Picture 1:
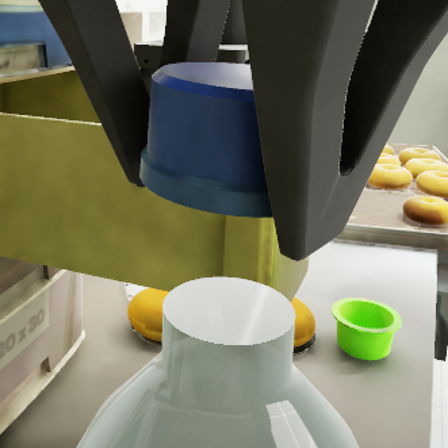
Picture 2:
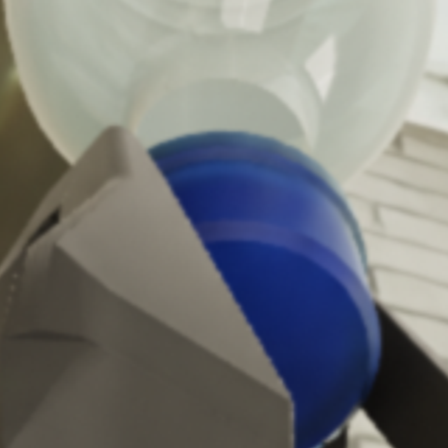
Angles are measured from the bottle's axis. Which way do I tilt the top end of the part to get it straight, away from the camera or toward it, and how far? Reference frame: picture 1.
Away from the camera, 2 degrees
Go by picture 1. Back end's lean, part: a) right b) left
a
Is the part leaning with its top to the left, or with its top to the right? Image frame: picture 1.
Top to the right
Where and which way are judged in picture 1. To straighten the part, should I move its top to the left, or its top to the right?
Top to the left
